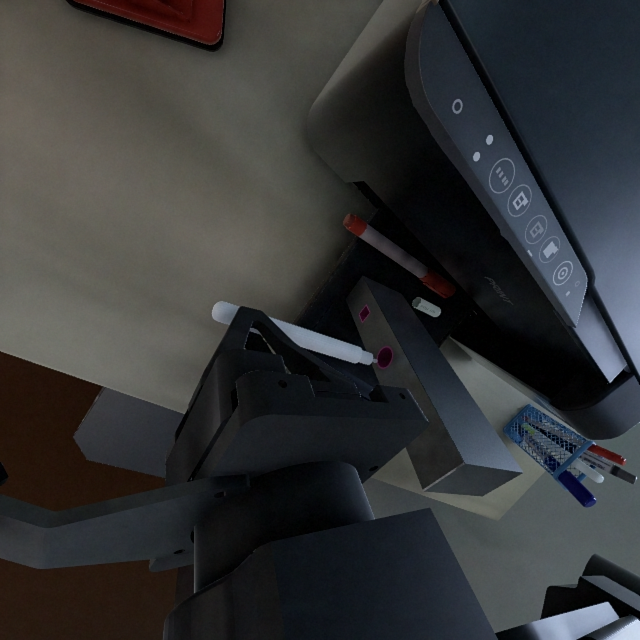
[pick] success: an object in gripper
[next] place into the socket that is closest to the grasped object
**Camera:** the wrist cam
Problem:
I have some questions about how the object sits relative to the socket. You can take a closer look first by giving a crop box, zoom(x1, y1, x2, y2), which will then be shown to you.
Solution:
zoom(320, 300, 420, 400)
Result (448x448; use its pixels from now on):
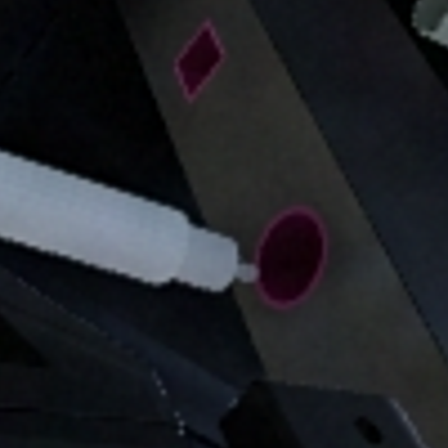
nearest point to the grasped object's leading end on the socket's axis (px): (271, 251)
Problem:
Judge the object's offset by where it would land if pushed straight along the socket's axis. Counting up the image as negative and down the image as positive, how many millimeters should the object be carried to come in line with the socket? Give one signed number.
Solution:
-4.5 mm
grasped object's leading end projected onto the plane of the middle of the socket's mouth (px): (273, 281)
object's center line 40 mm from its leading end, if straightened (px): (49, 208)
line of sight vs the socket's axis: 51°
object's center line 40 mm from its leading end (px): (46, 208)
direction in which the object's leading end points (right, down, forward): [0.86, 0.31, 0.41]
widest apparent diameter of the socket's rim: 93 px
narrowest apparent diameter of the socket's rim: 60 px
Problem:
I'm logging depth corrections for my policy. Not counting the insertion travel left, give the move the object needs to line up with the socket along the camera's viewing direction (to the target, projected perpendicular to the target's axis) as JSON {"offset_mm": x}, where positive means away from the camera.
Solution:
{"offset_mm": -2.0}
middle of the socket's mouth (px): (289, 257)
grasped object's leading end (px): (255, 275)
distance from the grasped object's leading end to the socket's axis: 4.9 mm
